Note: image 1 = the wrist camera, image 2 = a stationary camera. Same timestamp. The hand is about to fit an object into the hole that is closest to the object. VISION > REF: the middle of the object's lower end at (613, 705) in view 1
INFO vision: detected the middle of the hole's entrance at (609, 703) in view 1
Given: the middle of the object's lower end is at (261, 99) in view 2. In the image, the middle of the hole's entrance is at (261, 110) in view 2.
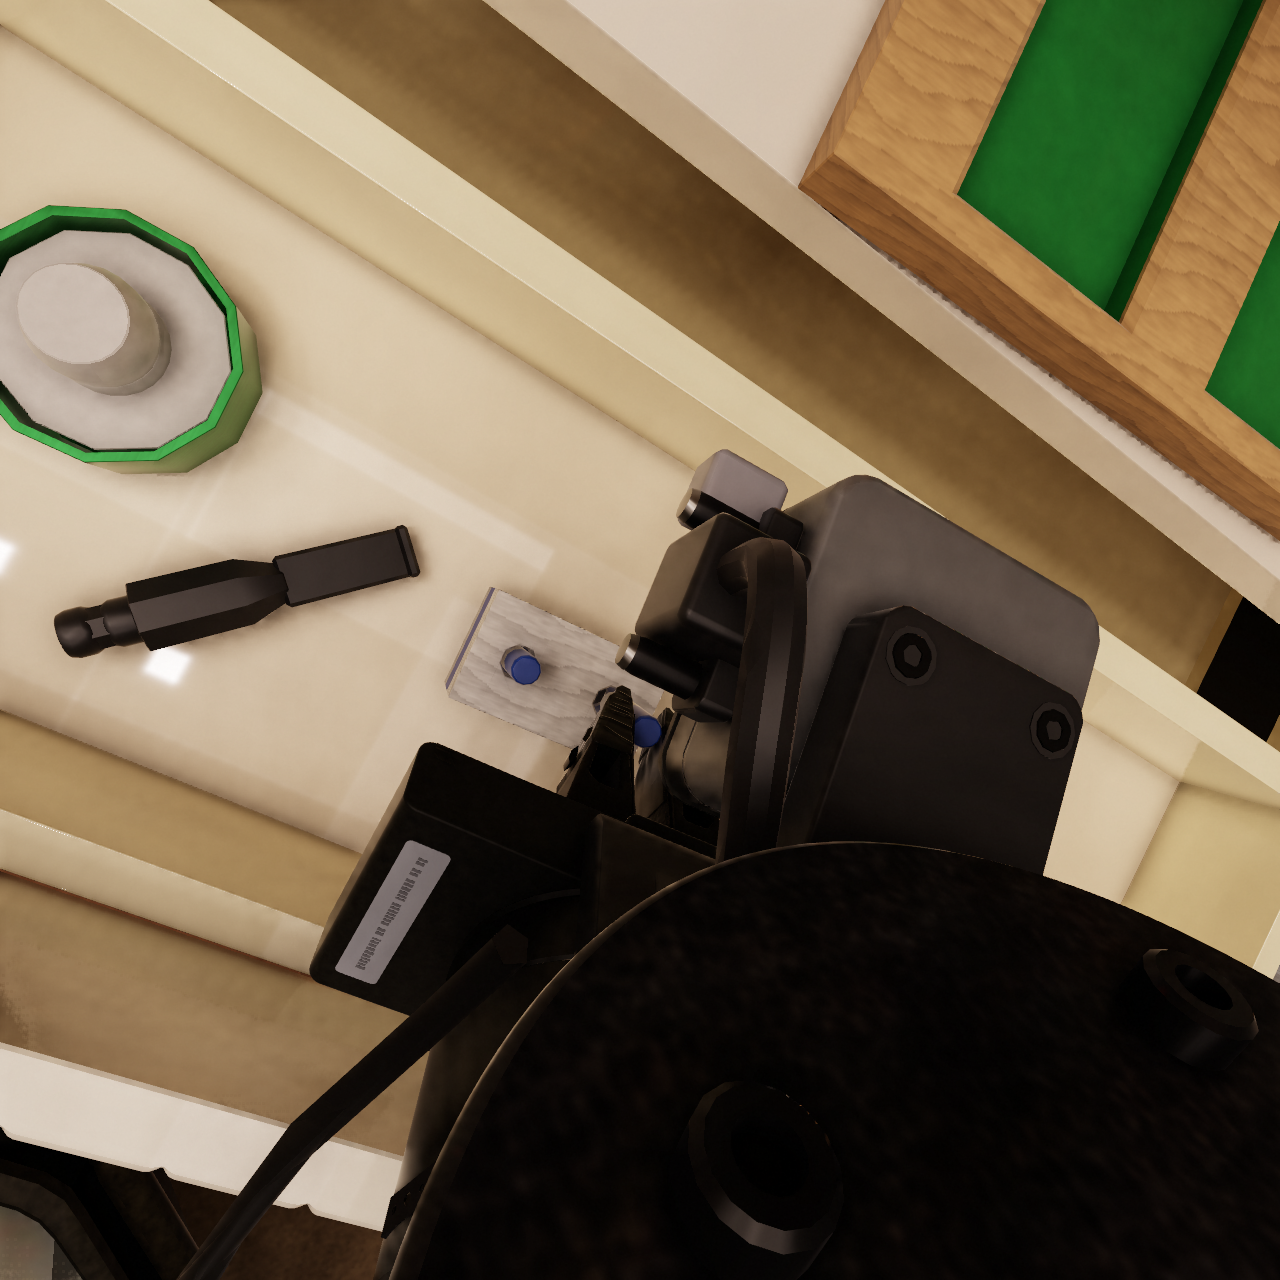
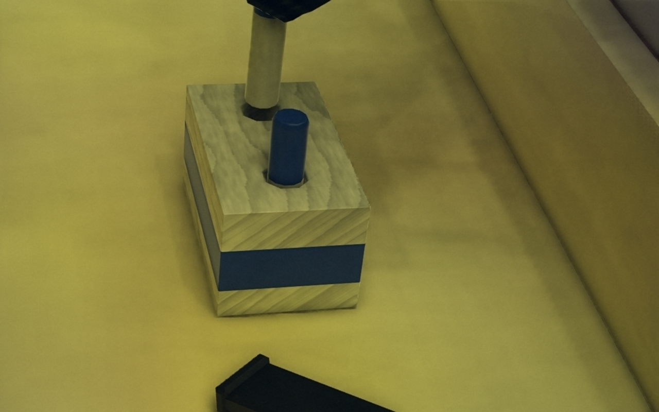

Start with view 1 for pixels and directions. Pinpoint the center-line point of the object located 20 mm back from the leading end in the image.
(627, 716)
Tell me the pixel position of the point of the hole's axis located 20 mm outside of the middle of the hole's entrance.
(626, 715)
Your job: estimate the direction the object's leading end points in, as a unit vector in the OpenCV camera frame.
[-0.23, -0.08, 0.97]
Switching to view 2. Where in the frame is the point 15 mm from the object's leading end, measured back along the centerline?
(266, 51)
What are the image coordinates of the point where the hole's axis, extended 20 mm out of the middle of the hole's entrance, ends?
(266, 42)
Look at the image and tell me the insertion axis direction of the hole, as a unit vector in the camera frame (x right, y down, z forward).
[-0.10, 0.82, 0.56]
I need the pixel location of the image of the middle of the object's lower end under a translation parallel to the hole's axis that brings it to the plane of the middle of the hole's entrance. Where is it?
(260, 109)
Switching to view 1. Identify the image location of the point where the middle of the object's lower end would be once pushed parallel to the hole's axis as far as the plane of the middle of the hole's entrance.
(611, 703)
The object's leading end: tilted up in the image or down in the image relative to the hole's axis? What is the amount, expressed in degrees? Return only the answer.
1.0° down
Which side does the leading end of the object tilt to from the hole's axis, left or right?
right
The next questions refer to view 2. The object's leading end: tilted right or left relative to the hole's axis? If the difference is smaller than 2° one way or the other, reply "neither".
neither
